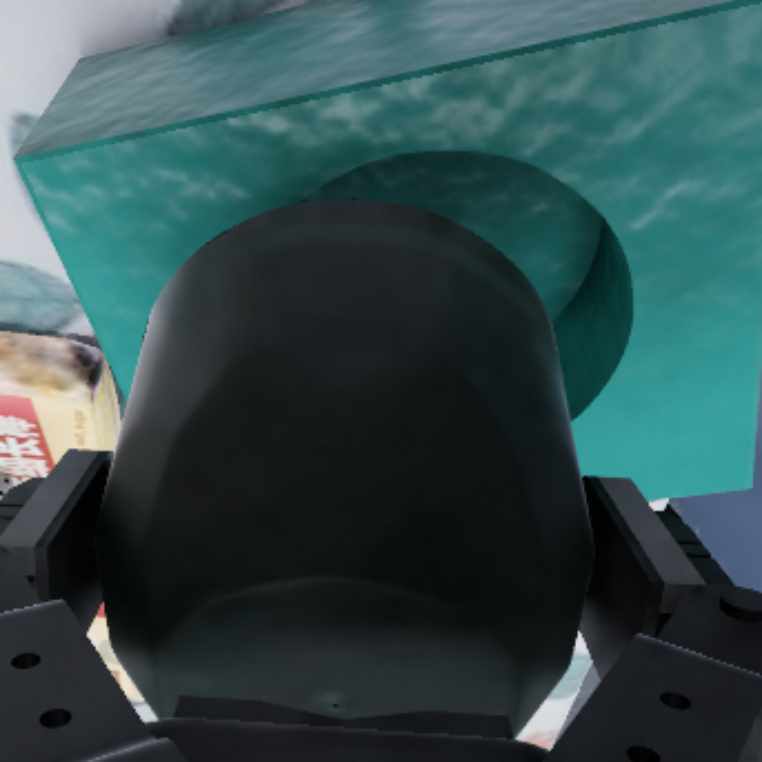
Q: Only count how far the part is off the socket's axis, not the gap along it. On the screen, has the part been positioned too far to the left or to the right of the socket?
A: It has been positioned too far to the left.
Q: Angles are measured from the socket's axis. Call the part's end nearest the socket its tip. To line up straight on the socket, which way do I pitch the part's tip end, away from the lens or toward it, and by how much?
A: Toward the lens, 3.0°
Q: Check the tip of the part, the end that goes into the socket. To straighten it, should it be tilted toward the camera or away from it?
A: Toward the camera
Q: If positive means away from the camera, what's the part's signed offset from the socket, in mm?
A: -8 mm
